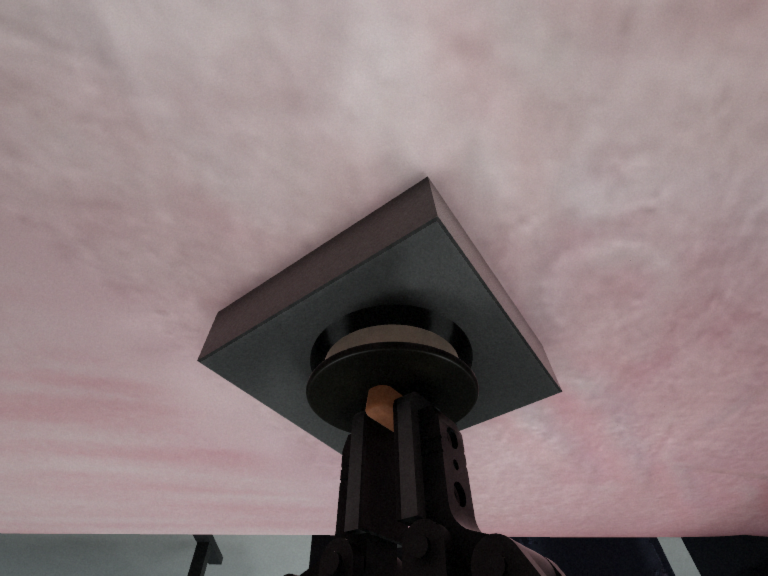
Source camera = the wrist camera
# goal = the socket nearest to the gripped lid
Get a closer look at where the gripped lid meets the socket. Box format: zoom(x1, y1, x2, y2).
zoom(270, 200, 570, 500)
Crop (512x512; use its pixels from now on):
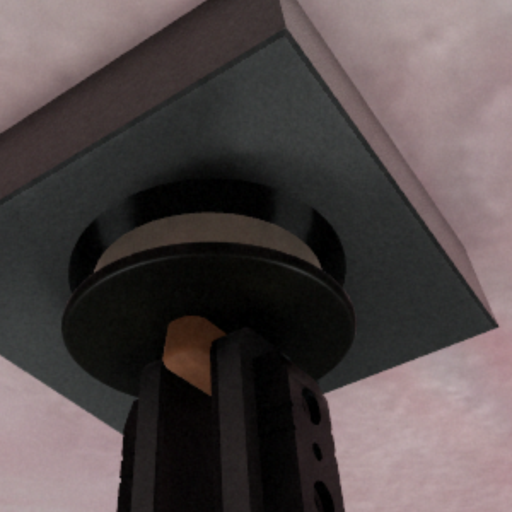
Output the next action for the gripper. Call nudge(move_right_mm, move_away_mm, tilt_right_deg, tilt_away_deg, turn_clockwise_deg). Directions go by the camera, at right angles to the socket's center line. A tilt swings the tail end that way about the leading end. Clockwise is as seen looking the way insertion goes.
nudge(0.0, 2.5, 1, -5, 0)
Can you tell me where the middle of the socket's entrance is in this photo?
(207, 281)
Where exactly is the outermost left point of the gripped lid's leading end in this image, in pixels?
(94, 287)
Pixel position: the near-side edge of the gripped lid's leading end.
(203, 210)
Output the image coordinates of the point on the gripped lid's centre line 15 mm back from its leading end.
(208, 347)
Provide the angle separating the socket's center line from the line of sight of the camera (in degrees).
50 deg
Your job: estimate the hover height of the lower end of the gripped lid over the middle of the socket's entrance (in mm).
3 mm
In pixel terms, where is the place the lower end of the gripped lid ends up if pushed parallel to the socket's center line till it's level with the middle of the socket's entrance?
(207, 273)
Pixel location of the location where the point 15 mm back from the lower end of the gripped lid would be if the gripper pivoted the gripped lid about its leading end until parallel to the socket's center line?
(210, 343)
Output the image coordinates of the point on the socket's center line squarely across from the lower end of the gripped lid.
(208, 292)
